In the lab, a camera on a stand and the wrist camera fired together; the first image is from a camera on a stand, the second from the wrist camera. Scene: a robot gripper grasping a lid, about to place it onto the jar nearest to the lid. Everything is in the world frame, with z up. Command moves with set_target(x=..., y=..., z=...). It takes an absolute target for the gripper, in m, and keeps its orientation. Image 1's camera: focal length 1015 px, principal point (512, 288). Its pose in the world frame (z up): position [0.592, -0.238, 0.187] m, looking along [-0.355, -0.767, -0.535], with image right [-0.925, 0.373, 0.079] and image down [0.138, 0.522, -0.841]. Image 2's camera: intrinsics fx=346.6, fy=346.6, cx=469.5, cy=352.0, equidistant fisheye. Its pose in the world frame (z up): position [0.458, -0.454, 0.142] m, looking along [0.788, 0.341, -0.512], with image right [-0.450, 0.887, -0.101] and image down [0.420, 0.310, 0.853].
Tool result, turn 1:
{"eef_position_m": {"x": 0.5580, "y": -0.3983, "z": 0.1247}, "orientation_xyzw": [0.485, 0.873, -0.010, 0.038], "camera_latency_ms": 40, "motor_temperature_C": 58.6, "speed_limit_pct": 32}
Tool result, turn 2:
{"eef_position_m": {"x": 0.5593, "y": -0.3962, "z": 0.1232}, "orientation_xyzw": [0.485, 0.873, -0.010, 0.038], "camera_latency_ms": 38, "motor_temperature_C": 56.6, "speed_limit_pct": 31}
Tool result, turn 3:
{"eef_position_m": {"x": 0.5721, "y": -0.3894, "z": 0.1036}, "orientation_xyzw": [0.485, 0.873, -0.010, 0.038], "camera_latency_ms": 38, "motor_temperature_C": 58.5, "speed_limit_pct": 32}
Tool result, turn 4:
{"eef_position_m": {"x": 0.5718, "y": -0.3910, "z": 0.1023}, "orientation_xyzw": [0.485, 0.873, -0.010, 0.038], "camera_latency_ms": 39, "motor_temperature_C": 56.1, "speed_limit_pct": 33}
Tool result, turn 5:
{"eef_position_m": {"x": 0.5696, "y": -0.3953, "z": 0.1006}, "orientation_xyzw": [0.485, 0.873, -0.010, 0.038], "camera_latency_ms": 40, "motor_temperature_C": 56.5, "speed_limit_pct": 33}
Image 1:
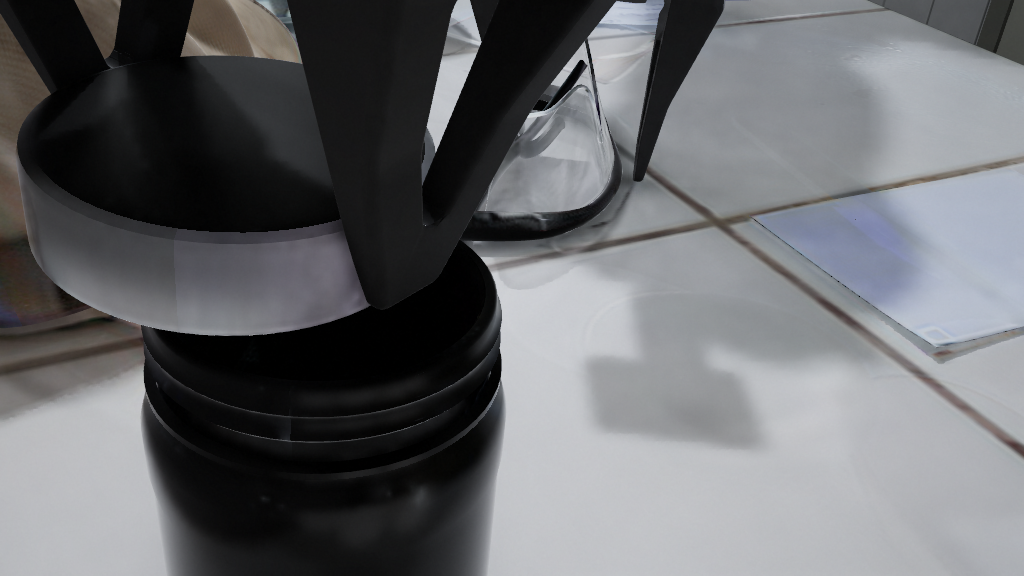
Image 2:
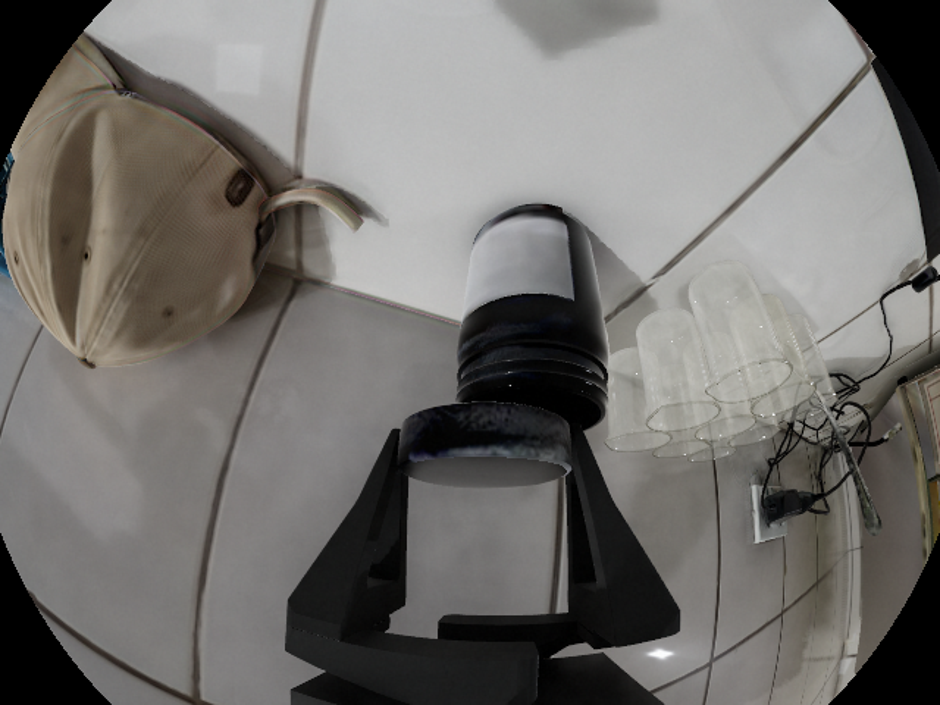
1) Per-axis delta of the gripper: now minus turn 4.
{"x": -0.0022, "y": -0.0043, "z": -0.0017}
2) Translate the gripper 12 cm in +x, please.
set_target(x=0.6896, y=-0.3953, z=0.1006)
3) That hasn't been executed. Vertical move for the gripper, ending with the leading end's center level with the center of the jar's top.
set_target(x=0.5696, y=-0.3953, z=0.0940)
